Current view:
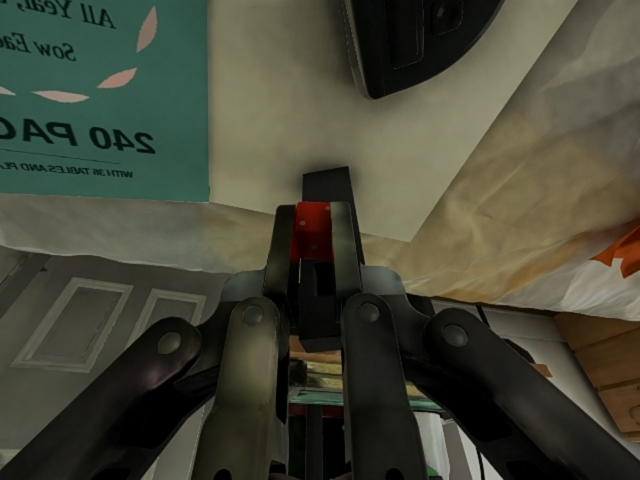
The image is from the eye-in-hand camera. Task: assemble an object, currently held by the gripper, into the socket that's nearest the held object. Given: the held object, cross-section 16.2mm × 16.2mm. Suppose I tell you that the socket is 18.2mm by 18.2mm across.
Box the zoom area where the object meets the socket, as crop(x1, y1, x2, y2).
crop(270, 200, 390, 320)
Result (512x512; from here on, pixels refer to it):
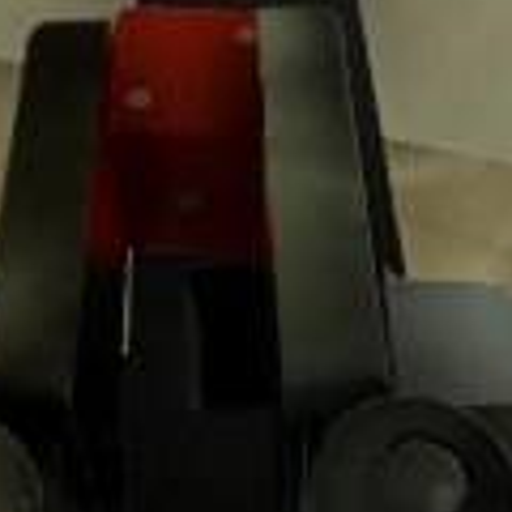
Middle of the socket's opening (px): [267, 328]
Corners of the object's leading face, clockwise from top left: [133, 126], [293, 134], [281, 263], [105, 251]
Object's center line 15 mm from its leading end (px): [195, 75]
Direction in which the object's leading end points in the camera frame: [0.04, 0.67, 0.74]
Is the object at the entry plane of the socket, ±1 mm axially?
No
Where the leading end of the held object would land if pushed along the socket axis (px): [242, 320]
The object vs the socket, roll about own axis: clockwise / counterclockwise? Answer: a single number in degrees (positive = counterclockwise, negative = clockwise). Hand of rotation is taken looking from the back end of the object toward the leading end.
-7.9
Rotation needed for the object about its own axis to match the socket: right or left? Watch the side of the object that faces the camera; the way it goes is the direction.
Right
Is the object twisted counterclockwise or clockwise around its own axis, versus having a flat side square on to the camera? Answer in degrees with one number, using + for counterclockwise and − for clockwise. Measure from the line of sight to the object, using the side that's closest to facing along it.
-9.6
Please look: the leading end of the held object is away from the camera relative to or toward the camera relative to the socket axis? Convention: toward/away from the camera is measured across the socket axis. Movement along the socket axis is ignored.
Away
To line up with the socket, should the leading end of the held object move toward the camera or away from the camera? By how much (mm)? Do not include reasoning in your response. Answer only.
Toward, 1.9 mm
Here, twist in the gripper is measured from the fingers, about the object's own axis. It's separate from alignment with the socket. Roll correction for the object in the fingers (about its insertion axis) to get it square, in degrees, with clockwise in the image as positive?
-7.1°
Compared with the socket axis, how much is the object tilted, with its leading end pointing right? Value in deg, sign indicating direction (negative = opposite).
-8.5
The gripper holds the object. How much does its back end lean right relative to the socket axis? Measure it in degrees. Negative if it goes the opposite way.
8.5
